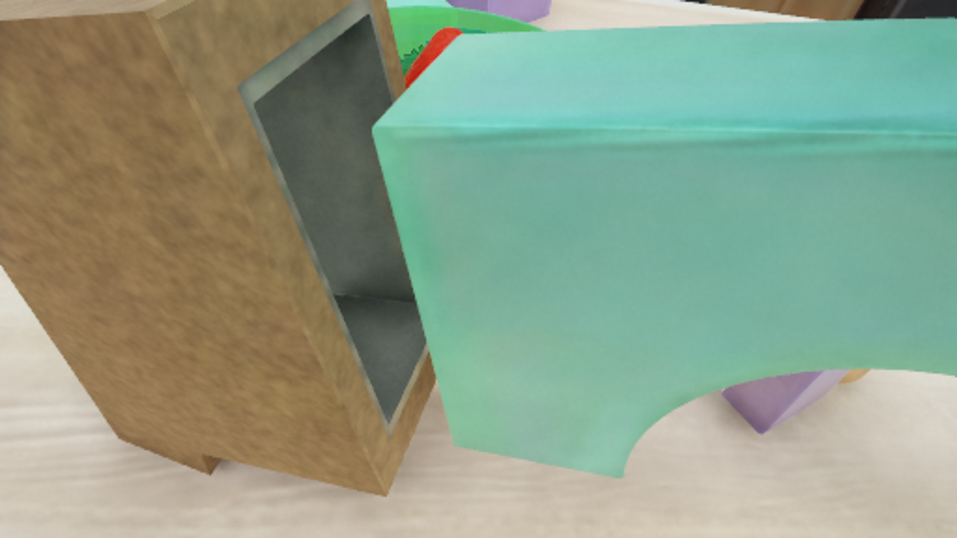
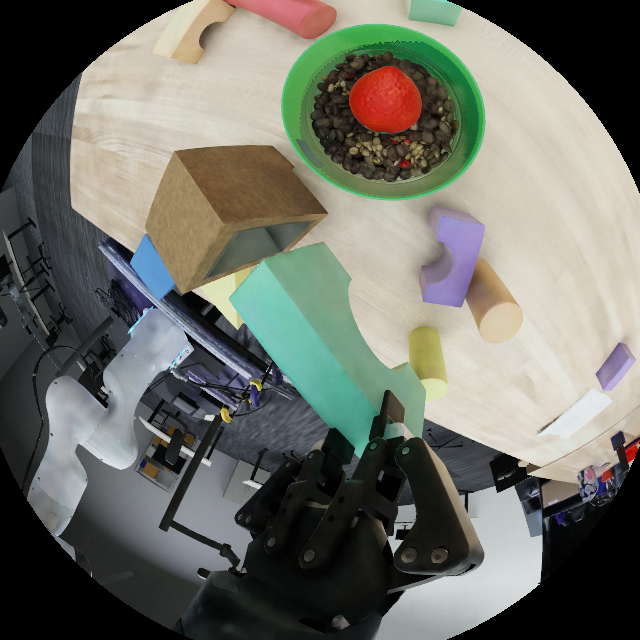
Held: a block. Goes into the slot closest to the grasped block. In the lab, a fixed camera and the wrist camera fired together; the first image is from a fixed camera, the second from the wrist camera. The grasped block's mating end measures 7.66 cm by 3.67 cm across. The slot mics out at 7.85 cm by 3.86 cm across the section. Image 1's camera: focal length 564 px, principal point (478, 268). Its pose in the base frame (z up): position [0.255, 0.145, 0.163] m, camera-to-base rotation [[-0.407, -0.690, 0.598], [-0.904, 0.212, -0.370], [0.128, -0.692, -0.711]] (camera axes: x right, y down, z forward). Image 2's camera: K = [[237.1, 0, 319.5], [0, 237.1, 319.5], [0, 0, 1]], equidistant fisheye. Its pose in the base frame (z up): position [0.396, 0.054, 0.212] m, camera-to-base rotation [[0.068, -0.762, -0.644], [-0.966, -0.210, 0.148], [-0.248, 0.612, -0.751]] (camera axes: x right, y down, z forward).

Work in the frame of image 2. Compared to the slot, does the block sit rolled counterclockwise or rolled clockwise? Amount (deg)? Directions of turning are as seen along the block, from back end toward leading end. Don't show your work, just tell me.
clockwise, 2°
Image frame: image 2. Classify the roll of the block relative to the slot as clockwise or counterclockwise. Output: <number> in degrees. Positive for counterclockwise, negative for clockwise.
-2
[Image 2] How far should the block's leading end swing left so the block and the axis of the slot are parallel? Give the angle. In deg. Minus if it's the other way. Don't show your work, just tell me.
0
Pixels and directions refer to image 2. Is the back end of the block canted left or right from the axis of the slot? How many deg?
0°
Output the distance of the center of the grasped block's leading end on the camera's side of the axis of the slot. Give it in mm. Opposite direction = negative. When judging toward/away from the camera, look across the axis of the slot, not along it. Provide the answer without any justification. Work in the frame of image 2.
-2.9
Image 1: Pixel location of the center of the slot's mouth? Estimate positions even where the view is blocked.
(380, 239)
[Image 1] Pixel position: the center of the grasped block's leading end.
(453, 259)
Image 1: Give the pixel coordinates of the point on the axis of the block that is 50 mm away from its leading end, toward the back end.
(723, 286)
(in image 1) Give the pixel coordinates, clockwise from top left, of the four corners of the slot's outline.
(252, 103), (369, 10), (443, 307), (388, 425)
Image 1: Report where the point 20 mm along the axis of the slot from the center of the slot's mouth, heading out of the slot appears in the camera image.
(471, 246)
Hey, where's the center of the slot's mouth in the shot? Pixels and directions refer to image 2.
(266, 244)
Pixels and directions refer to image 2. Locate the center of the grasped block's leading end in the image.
(281, 264)
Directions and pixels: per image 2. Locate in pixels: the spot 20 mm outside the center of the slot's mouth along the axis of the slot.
(284, 268)
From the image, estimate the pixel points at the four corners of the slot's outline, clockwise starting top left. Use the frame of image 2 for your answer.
(239, 231), (313, 221), (281, 251), (207, 277)
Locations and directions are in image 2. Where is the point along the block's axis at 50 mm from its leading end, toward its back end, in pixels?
(327, 325)
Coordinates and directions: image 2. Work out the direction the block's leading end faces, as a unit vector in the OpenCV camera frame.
[-0.60, -0.80, -0.10]
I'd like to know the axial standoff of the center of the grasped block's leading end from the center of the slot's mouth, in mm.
16.4 mm
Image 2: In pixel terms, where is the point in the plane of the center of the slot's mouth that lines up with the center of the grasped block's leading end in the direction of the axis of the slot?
(266, 245)
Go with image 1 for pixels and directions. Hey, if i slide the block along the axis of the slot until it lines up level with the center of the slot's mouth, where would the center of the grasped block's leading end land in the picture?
(379, 253)
